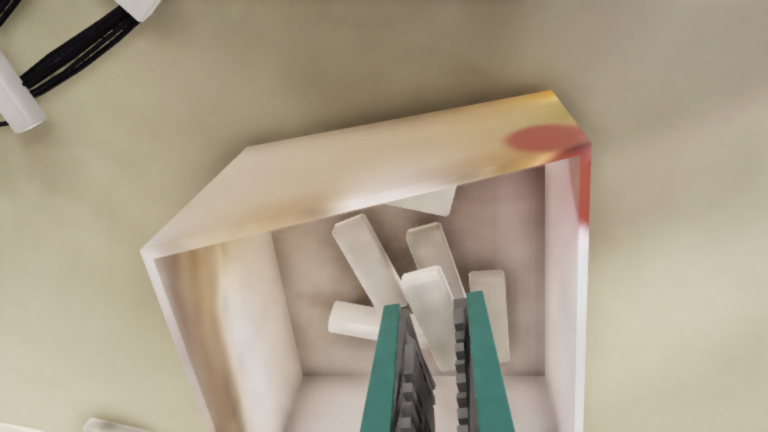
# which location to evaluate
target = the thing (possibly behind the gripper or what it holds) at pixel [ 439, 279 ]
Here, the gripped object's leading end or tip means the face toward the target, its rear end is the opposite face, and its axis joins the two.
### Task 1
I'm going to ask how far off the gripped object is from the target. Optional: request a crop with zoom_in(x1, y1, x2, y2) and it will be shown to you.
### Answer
zoom_in(330, 200, 560, 430)
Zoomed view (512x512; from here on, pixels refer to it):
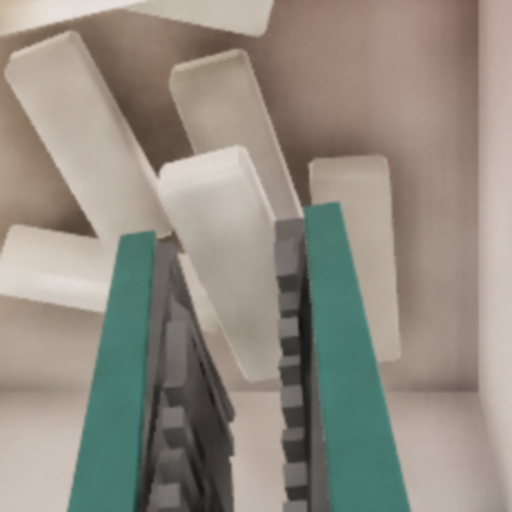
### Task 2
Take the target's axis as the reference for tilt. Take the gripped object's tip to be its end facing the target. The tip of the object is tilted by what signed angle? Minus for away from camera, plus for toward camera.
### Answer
+5°
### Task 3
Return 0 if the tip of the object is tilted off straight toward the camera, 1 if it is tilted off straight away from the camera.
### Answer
0
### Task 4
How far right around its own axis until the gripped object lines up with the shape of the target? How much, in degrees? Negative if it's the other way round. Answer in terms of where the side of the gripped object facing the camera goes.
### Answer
1
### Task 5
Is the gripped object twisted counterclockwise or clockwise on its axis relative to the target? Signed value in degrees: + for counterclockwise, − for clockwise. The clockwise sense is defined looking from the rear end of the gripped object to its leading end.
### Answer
1
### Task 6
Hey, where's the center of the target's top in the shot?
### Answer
(242, 175)
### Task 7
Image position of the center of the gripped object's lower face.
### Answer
(245, 253)
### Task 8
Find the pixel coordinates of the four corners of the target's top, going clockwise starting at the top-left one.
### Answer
(165, 84), (244, 63), (314, 261), (241, 278)
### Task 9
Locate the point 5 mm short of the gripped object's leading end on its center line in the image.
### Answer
(245, 282)
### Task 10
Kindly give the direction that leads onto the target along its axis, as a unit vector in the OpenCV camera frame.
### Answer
[0.11, -0.44, 0.89]
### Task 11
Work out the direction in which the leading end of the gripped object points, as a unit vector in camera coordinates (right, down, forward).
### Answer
[0.09, -0.52, 0.85]
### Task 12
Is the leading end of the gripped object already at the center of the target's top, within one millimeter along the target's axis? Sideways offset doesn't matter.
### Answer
No
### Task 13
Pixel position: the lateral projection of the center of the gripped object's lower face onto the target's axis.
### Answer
(240, 255)
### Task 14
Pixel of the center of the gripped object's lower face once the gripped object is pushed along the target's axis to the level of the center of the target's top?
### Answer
(247, 174)
